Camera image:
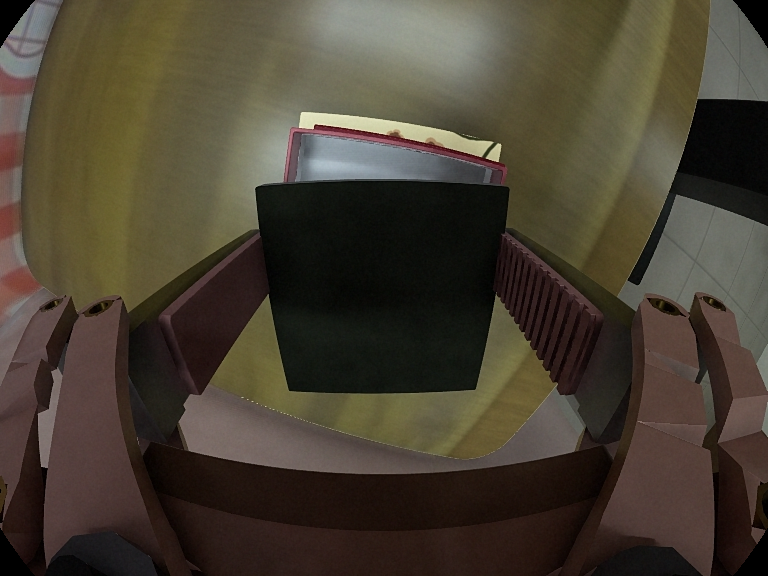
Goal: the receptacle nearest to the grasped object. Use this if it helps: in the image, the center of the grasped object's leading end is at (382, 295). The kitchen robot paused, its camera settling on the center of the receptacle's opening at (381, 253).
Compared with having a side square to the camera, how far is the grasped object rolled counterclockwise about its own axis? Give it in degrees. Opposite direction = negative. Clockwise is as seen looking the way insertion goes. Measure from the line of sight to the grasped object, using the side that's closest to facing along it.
-1
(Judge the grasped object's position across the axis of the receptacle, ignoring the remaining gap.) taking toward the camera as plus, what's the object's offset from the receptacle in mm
-10.8 mm
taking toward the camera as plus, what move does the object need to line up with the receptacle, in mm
+10.8 mm
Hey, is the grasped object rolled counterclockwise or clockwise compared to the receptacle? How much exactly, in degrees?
10° counterclockwise
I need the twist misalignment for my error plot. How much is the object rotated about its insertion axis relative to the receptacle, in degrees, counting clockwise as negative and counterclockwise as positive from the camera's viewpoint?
10°
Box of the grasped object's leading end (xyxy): [263, 183, 501, 379]
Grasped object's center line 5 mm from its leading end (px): (382, 302)
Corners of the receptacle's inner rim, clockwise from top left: (293, 130), (504, 170), (451, 353), (277, 328)
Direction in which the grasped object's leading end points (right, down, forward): [-0.02, -0.43, 0.90]
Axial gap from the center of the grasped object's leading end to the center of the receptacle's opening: 14.9 mm
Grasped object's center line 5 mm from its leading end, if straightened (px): (382, 301)
